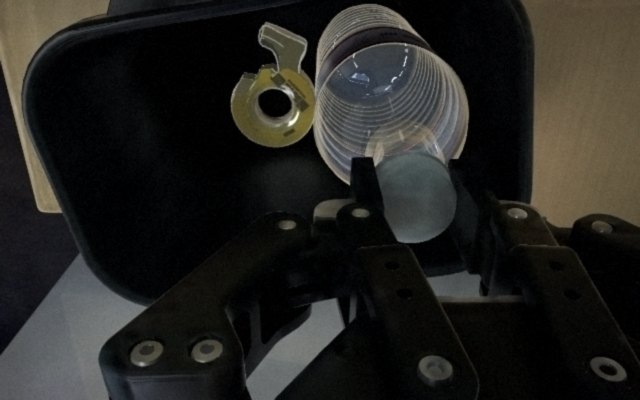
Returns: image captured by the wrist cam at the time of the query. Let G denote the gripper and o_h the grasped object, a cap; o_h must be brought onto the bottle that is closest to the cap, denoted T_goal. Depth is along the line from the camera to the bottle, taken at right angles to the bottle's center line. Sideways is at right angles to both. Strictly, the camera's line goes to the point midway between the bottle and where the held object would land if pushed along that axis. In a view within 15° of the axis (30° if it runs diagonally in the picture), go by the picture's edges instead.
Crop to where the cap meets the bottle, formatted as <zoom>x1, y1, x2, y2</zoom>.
<zoom>300, 110, 490, 300</zoom>
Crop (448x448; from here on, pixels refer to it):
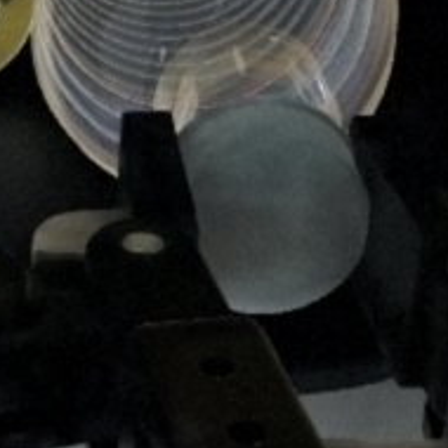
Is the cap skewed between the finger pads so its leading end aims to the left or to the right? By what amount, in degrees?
0°
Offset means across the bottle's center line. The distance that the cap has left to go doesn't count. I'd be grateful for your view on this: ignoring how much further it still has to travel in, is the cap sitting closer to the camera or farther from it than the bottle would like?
farther
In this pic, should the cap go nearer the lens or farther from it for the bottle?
Nearer
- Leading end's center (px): (256, 190)
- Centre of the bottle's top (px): (252, 140)
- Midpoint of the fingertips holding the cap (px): (251, 175)
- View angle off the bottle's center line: 26°
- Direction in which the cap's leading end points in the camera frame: [0.00, -0.47, 0.88]
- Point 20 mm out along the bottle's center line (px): (275, 205)
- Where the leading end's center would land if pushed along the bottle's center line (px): (253, 181)
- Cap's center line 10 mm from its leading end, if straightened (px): (267, 223)
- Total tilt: 0°
